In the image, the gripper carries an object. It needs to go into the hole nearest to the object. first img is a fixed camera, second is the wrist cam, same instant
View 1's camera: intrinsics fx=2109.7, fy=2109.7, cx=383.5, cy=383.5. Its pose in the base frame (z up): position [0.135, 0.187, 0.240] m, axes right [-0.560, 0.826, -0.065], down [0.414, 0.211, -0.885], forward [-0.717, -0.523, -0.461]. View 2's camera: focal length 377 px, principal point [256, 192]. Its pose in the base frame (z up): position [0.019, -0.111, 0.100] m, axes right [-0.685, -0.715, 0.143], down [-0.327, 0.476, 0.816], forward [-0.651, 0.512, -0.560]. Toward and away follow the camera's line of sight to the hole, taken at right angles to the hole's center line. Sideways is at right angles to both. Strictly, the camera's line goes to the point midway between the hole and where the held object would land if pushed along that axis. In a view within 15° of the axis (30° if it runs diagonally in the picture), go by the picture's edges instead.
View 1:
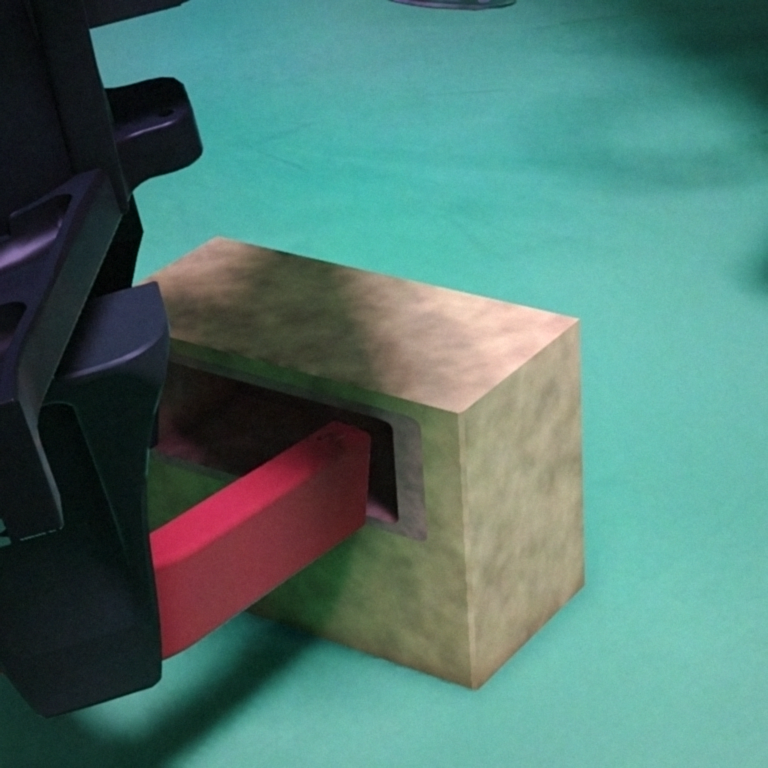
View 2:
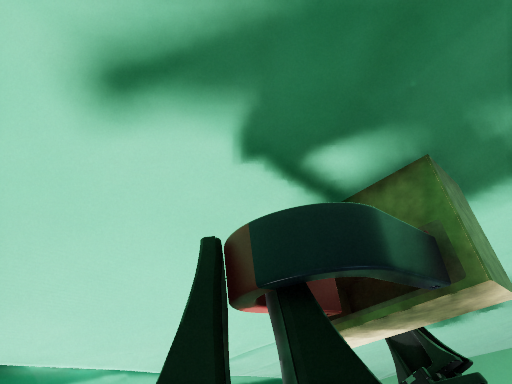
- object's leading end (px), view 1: [243, 432]
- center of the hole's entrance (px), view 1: [267, 437]
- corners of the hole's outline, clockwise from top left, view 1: [141, 353], [392, 422], [399, 524], [154, 450]
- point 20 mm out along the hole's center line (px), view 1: [202, 483]
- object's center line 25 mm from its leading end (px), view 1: [161, 481]
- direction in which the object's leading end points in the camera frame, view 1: [0.56, -0.34, 0.76]
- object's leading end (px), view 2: [377, 279]
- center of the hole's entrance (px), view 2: [373, 278]
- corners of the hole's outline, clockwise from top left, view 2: [315, 278], [427, 229], [449, 278], [325, 322]
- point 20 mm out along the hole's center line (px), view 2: [350, 270]
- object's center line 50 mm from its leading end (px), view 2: [311, 265]
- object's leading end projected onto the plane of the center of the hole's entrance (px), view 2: [380, 280]
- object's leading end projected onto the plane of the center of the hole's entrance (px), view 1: [254, 424]
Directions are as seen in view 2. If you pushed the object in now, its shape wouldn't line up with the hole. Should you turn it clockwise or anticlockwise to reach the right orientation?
Turn it anticlockwise.
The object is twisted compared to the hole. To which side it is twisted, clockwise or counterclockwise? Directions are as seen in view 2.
Clockwise
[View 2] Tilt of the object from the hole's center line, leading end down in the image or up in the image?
up
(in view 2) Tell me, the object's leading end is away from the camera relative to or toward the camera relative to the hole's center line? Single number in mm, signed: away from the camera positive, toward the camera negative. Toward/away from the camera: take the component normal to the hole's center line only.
-3.4
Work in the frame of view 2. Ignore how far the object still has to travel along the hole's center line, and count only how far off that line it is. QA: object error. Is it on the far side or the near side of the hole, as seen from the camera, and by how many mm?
Near side, 3.4 mm
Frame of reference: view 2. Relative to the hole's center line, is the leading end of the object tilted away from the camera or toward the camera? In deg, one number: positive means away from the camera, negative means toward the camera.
3
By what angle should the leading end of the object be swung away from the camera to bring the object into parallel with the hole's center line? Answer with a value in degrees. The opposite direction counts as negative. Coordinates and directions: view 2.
-3
